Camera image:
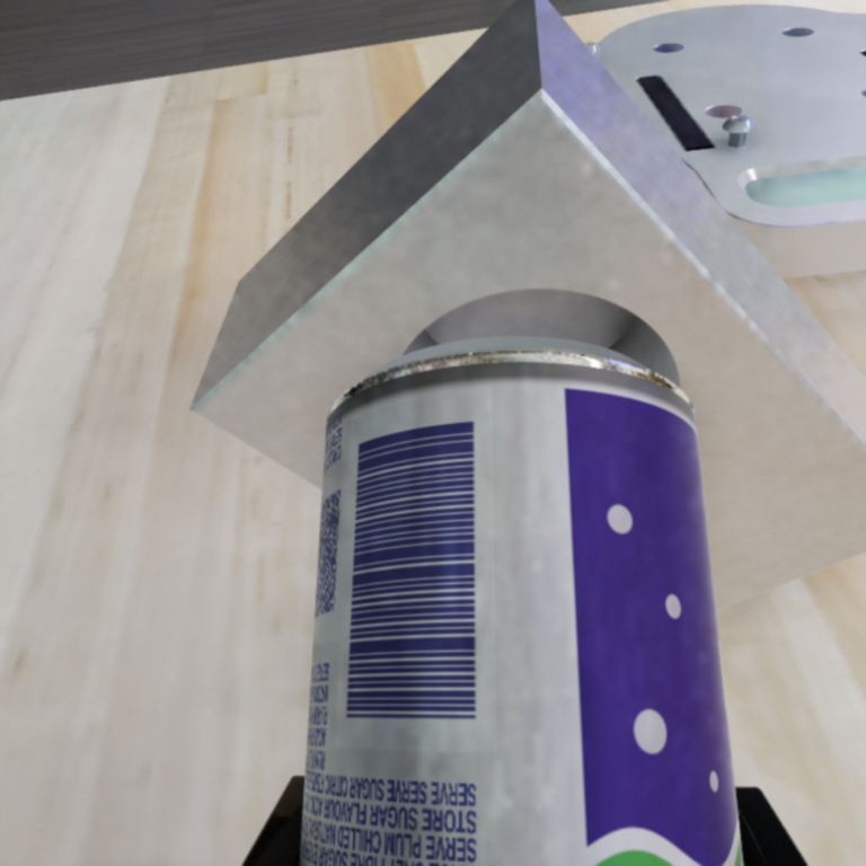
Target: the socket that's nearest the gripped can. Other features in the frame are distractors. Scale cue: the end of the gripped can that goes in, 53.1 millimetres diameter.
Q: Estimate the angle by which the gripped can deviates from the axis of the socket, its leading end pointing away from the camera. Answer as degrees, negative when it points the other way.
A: -24
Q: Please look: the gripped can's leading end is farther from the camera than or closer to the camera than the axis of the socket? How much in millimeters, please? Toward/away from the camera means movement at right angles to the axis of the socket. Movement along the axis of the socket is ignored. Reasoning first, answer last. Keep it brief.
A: Leading end at [506, 400], socket at [532, 405]
Gap along the axis ≈ 22.5 mm
Pushed straight in, it lands at [506, 307]
Its miss has a component of 98.1 px closer to the camera
Scale that way ≈ 4.23 px/mm
Offset = 98.1 / 4.23 = 23.2 mm
Answer: closer, 23.2 mm
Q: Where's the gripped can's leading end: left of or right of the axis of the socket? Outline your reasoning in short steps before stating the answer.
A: Leading end at [506, 400], socket at [532, 405]
Gap along the axis ≈ 22.5 mm
Pushed straight in, it lands at [506, 307]
Its miss has a component of 23.9 px left
Scale that way ≈ 5.61 px/mm
Offset = 23.9 / 5.61 = 4.3 mm
Answer: left
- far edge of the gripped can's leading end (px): [510, 448]
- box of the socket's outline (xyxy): [391, 288, 679, 495]
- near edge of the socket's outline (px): [531, 288]
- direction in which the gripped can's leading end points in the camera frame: [0.01, -0.94, 0.34]
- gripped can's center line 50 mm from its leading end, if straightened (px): [508, 725]
